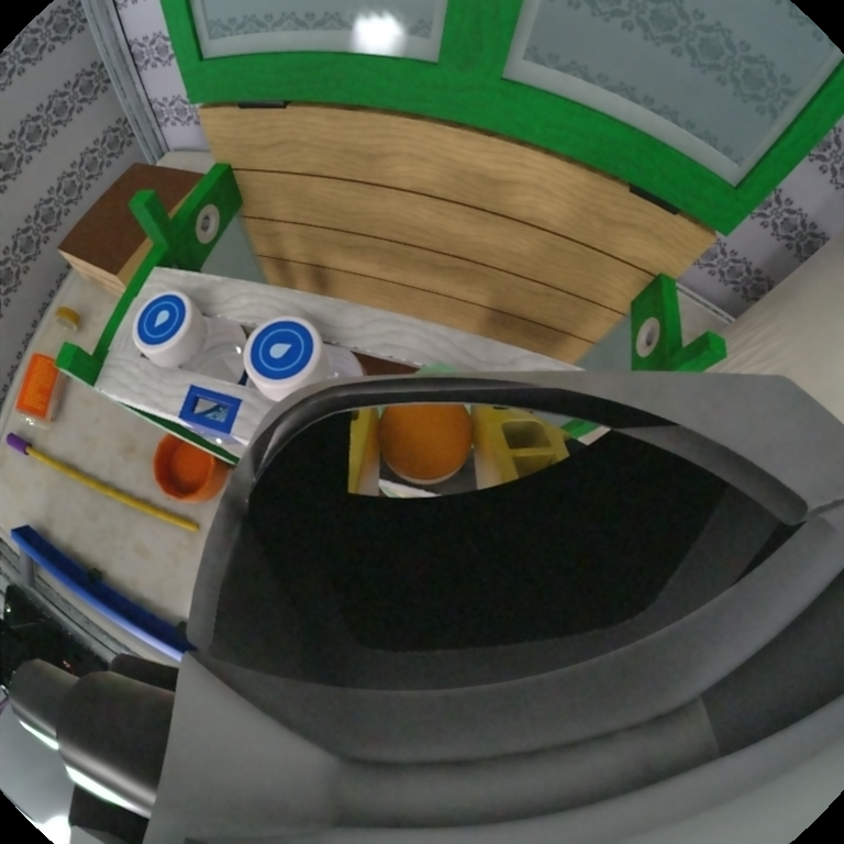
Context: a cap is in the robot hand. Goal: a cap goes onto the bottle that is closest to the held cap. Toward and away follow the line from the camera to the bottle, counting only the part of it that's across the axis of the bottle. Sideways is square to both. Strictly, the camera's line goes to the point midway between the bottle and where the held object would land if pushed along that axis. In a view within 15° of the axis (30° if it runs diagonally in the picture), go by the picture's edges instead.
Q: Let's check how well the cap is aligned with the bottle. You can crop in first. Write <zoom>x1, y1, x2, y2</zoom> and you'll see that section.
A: <zoom>310, 340, 560, 590</zoom>
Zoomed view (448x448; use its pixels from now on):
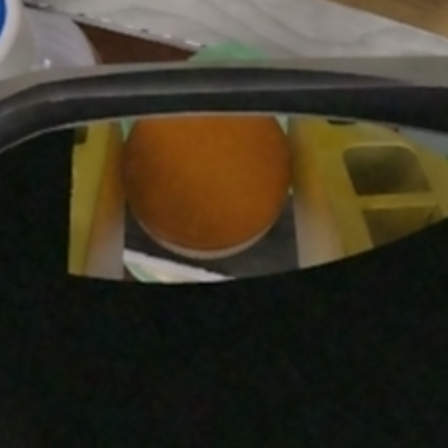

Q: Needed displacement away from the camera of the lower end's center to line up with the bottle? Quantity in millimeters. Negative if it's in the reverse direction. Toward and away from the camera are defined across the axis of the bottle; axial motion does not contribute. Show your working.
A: Lower end at (206, 177), bottle at (234, 100)
Gap along the axis ≈ 3.4 mm
Pushed straight on, it lands at (204, 181)
Its miss has a component of 86.9 px nearer to the camera
Scale that way ≈ 4.9 px/mm
Offset = 86.9 / 4.9 = 17.7 mm
Final answer: +17.7

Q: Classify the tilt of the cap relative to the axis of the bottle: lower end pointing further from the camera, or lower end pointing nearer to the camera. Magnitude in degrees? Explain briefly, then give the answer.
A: If it were straight, the cap would be seen about 15° from end-on
It's seen about 11° from end-on
Its upper end leans 15 - 11 = 4° nearer to the camera, so its lower end points further from the camera
Final answer: 4 degrees further

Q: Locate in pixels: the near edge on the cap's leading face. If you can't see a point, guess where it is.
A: (172, 251)

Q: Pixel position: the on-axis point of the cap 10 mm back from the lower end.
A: (206, 166)
